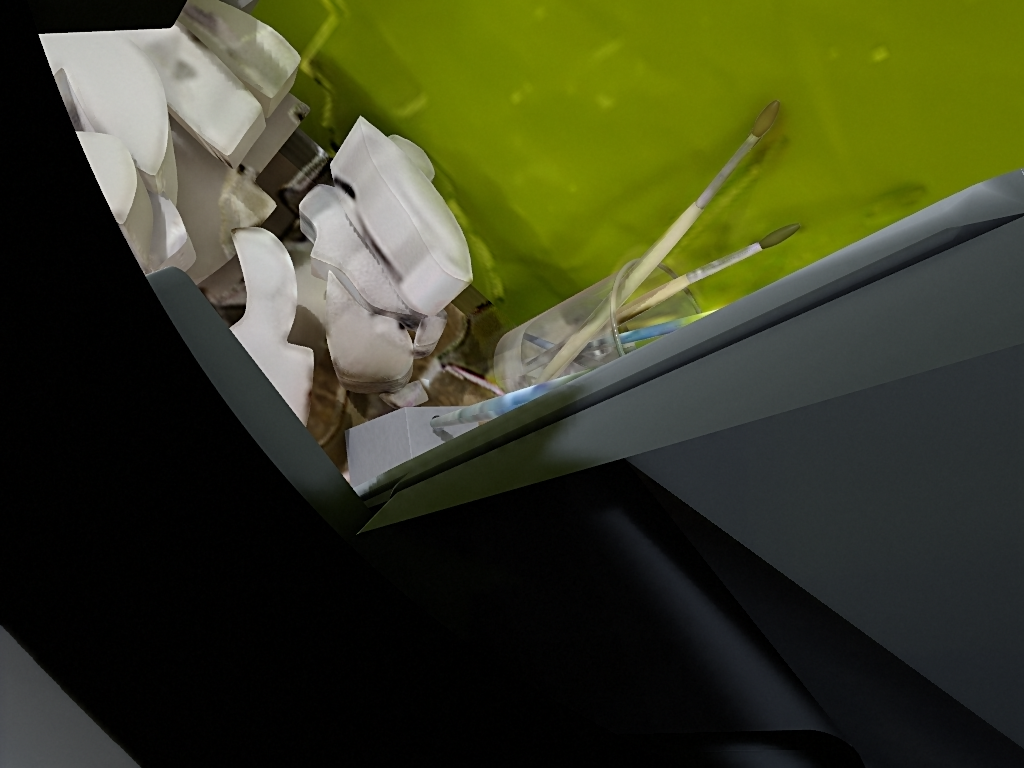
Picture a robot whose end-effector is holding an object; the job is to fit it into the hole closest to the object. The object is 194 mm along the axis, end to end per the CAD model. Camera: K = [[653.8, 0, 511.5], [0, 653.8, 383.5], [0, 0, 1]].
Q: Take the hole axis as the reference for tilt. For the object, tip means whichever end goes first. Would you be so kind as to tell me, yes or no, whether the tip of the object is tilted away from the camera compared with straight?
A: Yes

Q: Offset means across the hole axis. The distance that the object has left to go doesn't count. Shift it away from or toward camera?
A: Away

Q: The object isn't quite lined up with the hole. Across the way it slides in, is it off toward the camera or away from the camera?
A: toward

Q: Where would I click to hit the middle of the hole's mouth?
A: (438, 423)

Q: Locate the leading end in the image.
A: (434, 423)

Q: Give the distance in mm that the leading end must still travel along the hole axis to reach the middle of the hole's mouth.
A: 3 mm

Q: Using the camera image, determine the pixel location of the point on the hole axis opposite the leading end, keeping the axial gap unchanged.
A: (443, 421)

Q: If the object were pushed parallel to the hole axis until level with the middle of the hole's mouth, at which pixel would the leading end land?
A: (429, 425)
